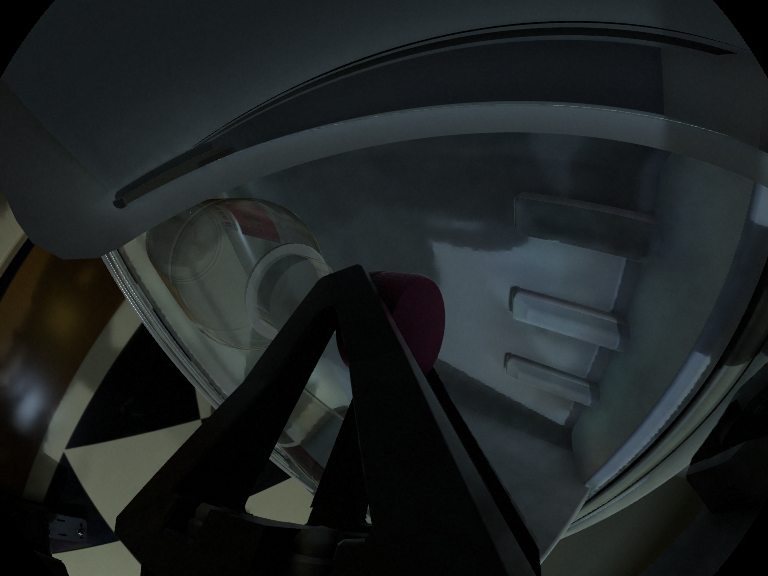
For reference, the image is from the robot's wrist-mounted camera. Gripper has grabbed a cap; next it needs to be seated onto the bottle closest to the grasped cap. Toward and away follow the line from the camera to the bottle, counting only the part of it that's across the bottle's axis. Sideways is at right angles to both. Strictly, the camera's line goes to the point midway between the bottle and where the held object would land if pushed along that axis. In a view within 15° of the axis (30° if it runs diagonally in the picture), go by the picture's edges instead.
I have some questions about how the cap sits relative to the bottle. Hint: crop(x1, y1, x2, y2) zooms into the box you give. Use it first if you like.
crop(230, 220, 480, 470)
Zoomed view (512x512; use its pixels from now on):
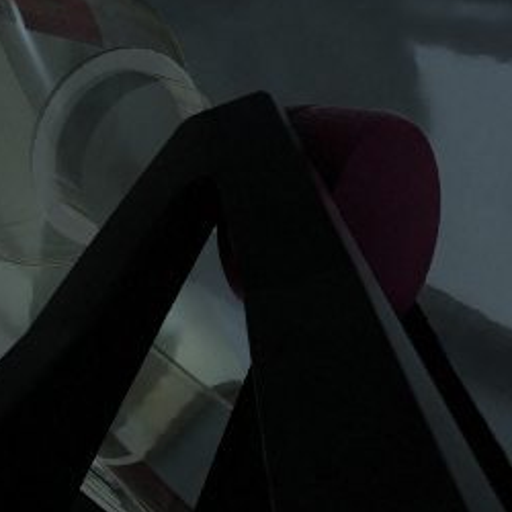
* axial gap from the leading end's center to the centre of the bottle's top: 15.3 mm
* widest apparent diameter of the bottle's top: 176 px
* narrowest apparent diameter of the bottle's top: 135 px
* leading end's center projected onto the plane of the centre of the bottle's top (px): [223, 181]
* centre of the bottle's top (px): [159, 167]
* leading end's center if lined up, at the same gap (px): [229, 200]
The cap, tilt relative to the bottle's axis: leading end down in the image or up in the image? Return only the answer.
down
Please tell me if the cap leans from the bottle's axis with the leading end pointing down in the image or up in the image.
down
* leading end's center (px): [293, 212]
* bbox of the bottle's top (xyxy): [82, 80, 225, 249]
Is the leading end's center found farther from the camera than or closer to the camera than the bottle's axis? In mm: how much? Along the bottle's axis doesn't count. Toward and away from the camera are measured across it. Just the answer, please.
13.1 mm farther
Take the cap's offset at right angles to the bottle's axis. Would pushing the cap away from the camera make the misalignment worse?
Yes
